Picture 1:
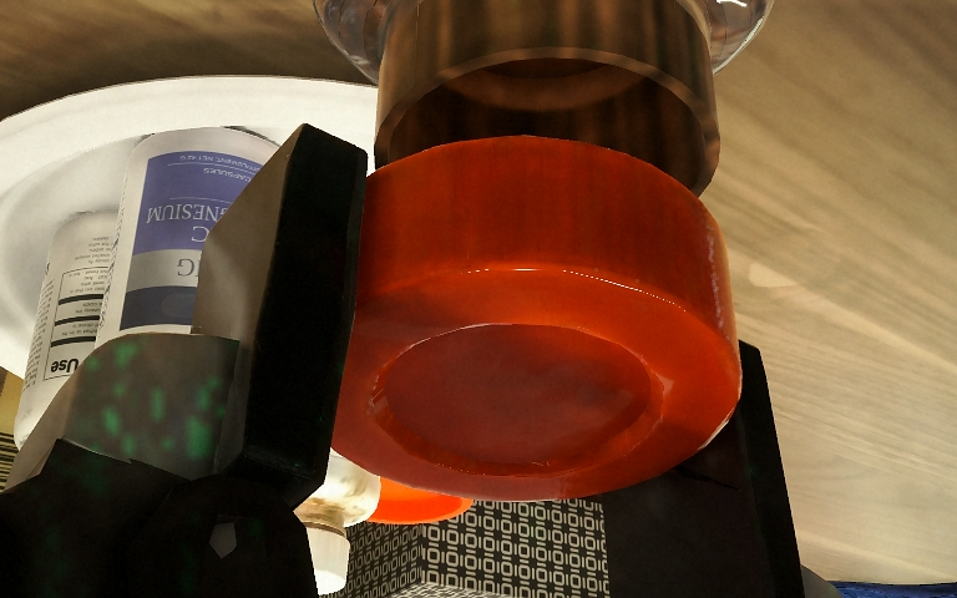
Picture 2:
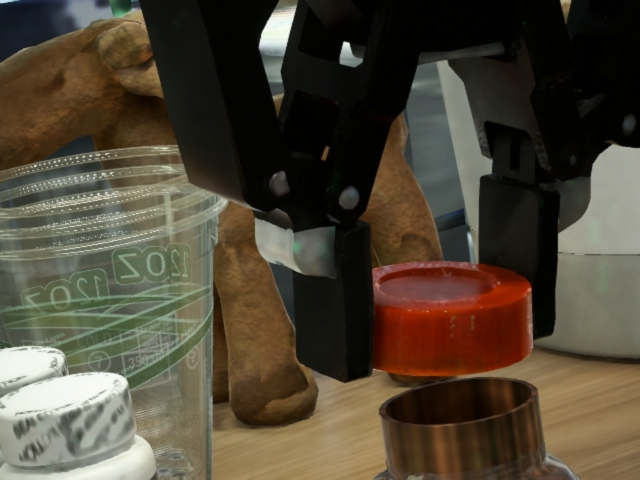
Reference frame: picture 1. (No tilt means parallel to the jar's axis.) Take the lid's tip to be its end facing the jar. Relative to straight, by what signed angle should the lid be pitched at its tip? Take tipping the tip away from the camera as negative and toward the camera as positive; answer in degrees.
+7.3°
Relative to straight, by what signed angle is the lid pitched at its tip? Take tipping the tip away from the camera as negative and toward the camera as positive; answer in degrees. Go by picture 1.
-7.3°
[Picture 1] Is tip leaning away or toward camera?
away
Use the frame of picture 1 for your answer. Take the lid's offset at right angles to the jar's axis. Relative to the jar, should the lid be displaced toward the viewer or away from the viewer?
Toward the viewer
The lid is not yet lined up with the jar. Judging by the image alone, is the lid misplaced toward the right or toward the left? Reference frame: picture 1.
Toward the left
